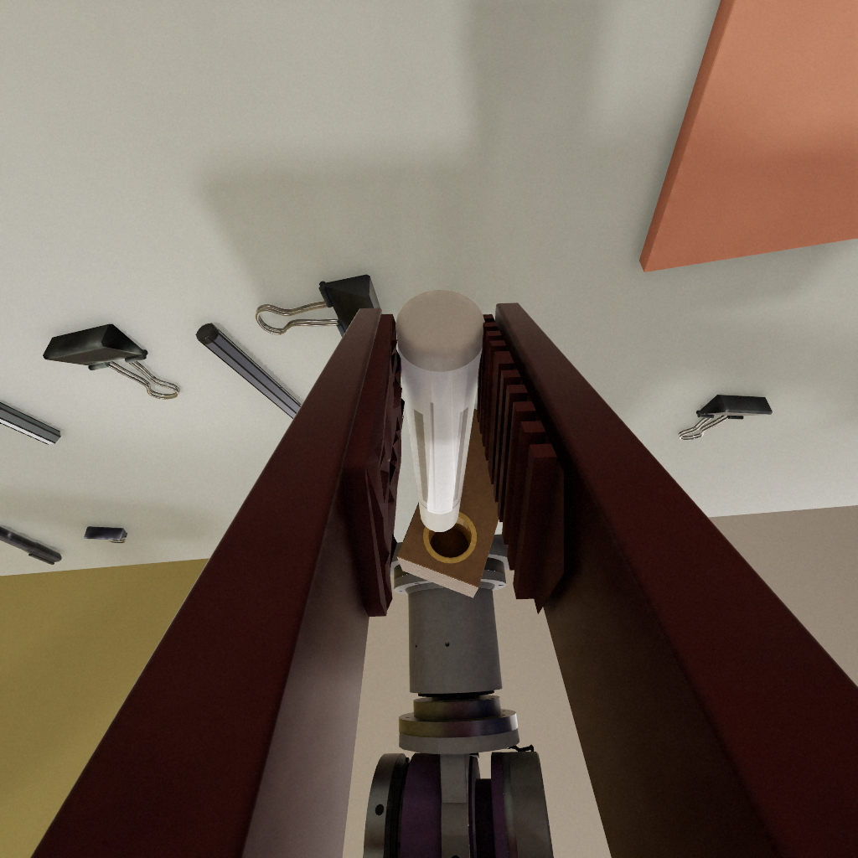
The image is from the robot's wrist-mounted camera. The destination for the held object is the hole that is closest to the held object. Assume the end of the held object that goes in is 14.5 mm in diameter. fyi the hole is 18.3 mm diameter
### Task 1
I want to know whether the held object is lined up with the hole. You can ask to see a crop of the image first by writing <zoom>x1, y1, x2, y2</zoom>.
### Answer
<zoom>380, 450, 520, 590</zoom>
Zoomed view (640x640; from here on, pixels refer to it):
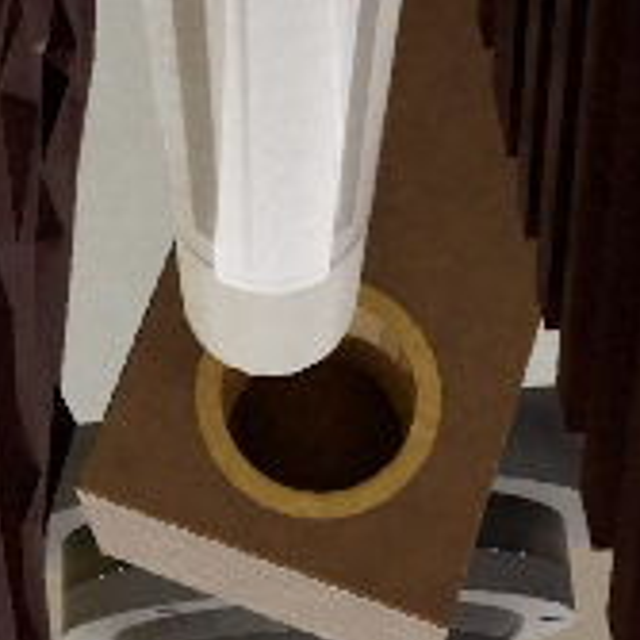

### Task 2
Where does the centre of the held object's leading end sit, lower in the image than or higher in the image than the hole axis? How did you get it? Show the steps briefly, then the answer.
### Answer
Leading end at (269, 291), hole at (318, 392)
Gap along the axis ≈ 22.9 mm
Pushed straight in, it lands at (270, 365)
Its miss has a component of 27.2 px up in the image
Scale that way ≈ 10.61 px/mm
Offset = 27.2 / 10.61 = 2.6 mm
Answer: Higher

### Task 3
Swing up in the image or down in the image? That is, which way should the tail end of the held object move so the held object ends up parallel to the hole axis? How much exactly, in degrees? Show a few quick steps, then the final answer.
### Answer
Leading end at (269, 291)
50 mm back along its center line: (270, 49)
If it were straight, that would be at (268, 41)
The difference has a component of 7.8 px down in the image
At about 14.97 px/mm, that's 7.8 / 14.97 = 0.5 mm
Its tail end leans asin(0.5 / 50) = 1° that way, so its leading end points up in the image
Answer: 1° up

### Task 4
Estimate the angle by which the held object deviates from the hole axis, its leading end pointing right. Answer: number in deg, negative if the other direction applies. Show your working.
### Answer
Leading end at (269, 291)
50 mm back along its center line: (270, 49)
If it were straight, that would be at (268, 41)
The difference has a component of 2.0 px right
At about 16.42 px/mm, that's 2.0 / 16.42 = 0.1 mm
Its tail end leans asin(0.1 / 50) = 0° that way
Answer: 0

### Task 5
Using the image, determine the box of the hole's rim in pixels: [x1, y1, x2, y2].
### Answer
[219, 296, 416, 493]

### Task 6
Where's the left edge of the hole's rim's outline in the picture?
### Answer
(219, 393)

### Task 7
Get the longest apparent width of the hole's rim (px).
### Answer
199

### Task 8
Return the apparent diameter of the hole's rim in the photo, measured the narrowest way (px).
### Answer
194

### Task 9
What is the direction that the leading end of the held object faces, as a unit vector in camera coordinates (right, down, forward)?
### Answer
[0.02, 0.47, 0.88]
